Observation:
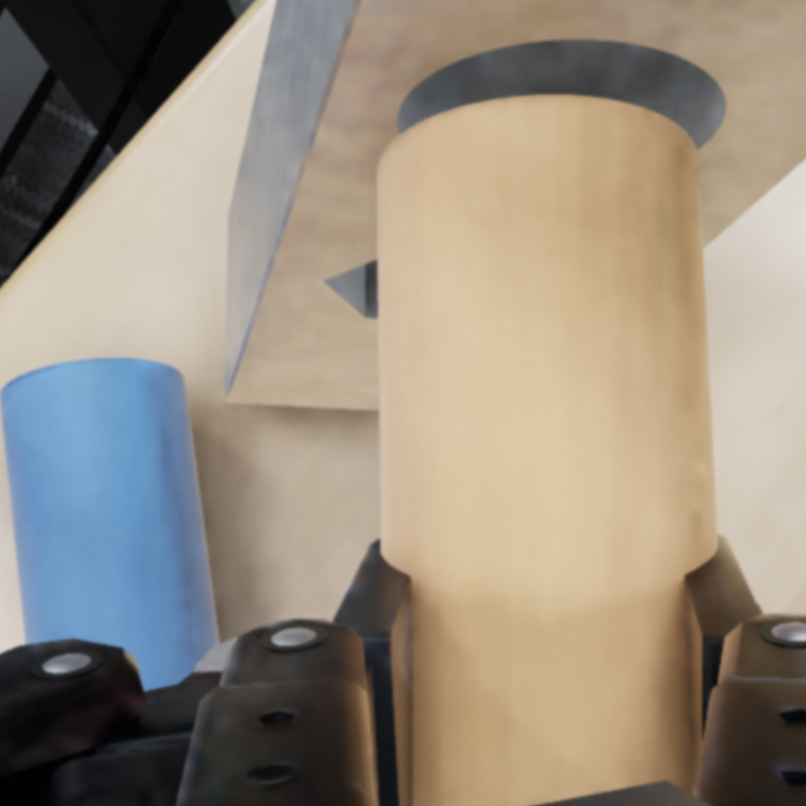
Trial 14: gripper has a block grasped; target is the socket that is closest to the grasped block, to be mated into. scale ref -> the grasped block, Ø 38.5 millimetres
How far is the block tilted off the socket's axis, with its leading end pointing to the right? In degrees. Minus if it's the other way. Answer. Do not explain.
-1
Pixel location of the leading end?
(536, 167)
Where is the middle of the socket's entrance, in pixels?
(560, 122)
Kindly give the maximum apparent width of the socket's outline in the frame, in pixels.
330
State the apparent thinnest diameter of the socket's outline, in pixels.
148
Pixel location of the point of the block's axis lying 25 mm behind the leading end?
(542, 370)
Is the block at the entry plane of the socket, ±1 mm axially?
No
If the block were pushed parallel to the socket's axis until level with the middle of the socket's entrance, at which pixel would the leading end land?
(535, 124)
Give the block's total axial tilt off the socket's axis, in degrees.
1
